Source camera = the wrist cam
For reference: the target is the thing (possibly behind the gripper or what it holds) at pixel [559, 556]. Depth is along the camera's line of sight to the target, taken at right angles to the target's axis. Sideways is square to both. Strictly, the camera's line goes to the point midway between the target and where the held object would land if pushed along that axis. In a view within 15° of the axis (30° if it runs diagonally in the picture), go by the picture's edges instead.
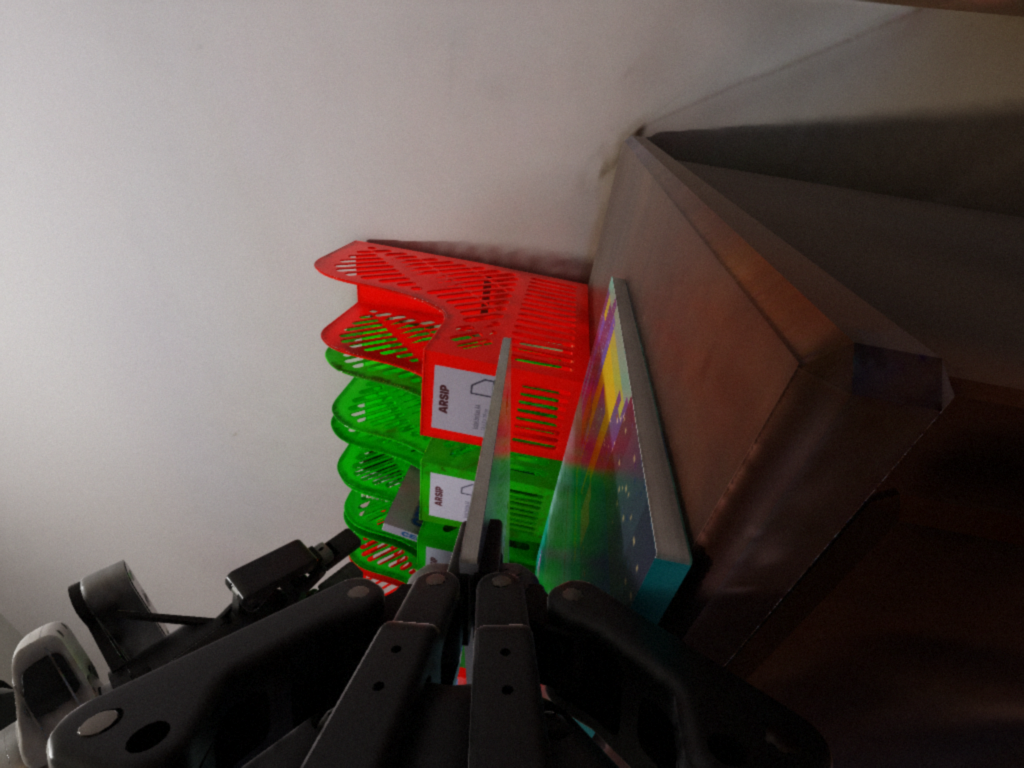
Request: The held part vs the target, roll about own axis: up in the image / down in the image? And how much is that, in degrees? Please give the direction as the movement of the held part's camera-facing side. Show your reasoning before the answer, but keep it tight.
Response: Across its leading end, its midline runs from (484, 757) to (510, 473)
Matched to the target, that would run from (484, 766) to (510, 465)
So it's rolled about 5° up in the image
=> 5° up
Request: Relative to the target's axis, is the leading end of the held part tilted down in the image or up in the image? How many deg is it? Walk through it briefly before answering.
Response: Leading end at (501, 571)
10 mm back along its center line: (483, 570)
If it were straight, that would be at (483, 567)
The difference has a component of 2.8 px down in the image
At about 1.94 px/mm, that's 2.8 / 1.94 = 1.4 mm
Its tail end leans asin(1.4 / 10) = 8° that way, so its leading end points up in the image
=> 8° up
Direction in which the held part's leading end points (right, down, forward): [1.00, 0.03, -0.04]
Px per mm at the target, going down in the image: 1.9
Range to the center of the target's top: 27.2 cm
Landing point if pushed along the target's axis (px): (556, 583)
